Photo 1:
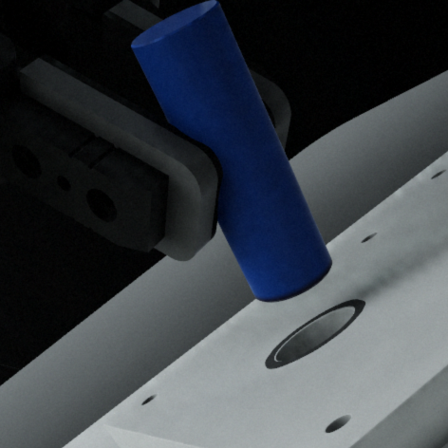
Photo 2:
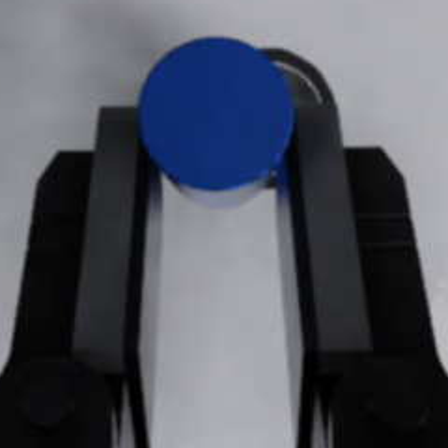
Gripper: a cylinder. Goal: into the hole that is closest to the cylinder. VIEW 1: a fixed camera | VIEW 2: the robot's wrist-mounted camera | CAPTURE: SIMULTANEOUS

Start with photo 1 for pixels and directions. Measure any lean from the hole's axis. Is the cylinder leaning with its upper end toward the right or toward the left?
Its upper end is leaning toward the right.
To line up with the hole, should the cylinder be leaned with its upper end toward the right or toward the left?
Its upper end should be leaned toward the left.
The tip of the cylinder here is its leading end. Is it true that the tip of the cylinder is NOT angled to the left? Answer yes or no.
no
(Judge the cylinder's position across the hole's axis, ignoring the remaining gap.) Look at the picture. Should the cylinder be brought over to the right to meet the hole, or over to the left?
left
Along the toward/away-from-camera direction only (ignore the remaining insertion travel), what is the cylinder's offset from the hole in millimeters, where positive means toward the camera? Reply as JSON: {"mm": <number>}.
{"mm": -7.2}
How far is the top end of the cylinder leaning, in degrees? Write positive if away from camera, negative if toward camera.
-12°
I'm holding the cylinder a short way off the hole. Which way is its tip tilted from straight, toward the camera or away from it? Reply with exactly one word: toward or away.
away
